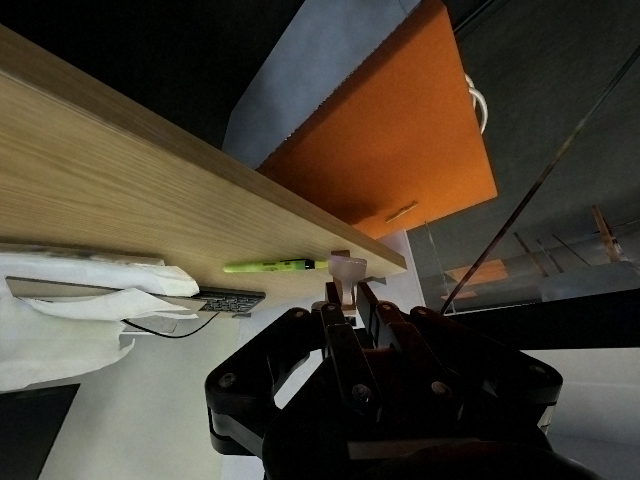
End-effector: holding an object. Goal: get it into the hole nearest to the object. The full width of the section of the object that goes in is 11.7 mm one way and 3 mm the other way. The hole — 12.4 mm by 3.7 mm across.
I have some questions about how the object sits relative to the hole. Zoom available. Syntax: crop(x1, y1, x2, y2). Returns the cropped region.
crop(300, 250, 400, 350)
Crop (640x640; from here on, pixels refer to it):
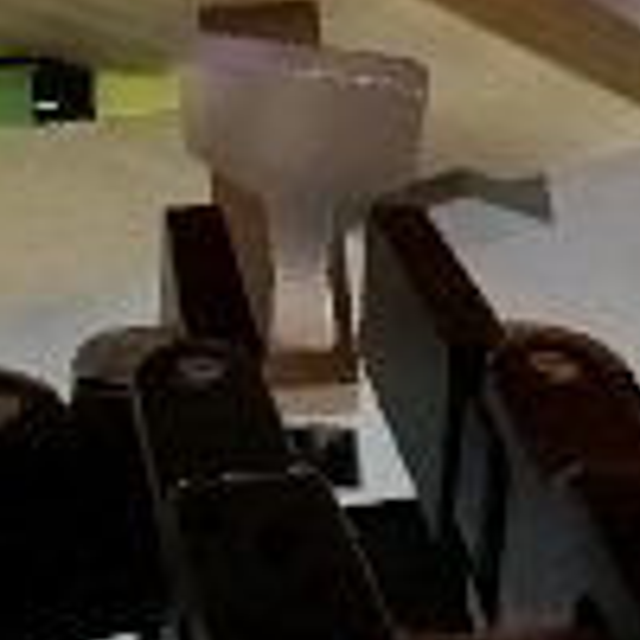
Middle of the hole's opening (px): (298, 342)
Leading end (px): (302, 337)
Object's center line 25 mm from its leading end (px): (302, 313)
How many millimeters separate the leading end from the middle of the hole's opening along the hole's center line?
Unclear from nearly end-on: probably 0 to 14 mm. A side view would settle it.
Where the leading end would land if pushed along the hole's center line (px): (303, 345)
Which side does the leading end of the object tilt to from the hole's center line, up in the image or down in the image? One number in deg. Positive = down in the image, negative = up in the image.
-1
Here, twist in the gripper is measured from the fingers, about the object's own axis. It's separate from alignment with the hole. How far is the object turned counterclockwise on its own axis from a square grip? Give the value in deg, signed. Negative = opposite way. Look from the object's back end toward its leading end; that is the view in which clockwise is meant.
-11
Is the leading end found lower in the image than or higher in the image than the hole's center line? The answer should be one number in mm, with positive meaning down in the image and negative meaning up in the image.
0.6
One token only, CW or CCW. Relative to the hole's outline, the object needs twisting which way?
CCW
